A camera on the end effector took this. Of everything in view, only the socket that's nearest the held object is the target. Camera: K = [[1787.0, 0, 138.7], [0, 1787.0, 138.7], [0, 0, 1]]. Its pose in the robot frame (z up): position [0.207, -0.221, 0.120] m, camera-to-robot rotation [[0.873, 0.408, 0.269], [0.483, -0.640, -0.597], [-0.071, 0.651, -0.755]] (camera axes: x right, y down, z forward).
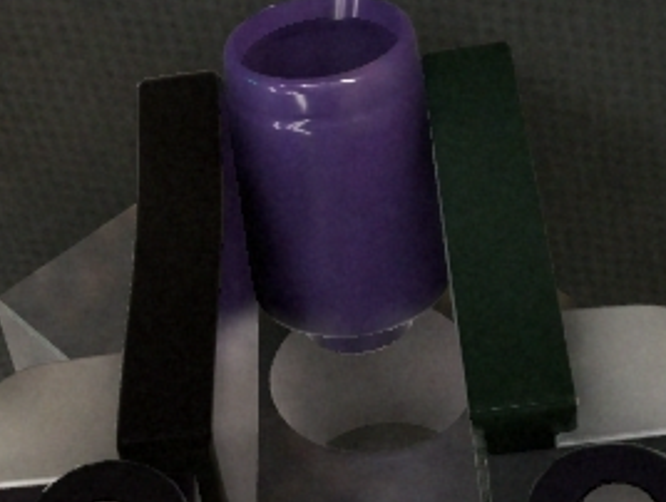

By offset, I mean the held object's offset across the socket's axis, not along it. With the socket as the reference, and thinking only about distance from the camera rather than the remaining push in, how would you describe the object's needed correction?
Closer to the camera
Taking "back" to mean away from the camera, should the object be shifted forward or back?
forward
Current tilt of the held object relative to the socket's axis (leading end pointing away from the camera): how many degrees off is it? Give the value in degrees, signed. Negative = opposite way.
-9
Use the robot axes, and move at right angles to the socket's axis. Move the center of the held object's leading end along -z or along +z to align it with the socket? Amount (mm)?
+z, 2.7 mm
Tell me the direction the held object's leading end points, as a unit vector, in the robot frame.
[0.64, -0.76, 0.15]
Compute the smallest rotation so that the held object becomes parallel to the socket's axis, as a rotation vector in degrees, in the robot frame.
[7, 5, -1]
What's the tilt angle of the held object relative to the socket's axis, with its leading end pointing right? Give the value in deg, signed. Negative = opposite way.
+1
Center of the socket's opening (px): (372, 372)
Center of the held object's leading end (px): (359, 323)
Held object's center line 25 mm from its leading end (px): (324, 84)
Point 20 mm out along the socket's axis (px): (351, 210)
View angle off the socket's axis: 42 deg
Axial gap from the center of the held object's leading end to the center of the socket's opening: 3.7 mm
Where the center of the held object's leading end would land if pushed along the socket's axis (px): (363, 350)
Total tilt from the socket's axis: 9 deg
